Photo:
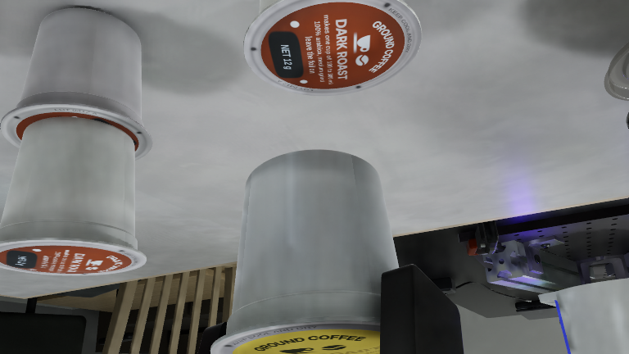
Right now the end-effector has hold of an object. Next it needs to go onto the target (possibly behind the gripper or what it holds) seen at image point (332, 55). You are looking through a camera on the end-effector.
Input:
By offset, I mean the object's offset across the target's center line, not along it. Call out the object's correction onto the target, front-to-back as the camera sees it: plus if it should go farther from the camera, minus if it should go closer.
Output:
-9 mm
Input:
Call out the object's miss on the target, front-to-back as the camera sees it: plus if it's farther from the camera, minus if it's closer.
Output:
+9 mm
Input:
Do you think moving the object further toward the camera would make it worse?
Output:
No
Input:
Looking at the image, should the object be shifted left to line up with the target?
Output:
No
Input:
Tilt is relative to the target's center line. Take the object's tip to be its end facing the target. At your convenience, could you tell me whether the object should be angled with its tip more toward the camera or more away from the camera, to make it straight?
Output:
Toward
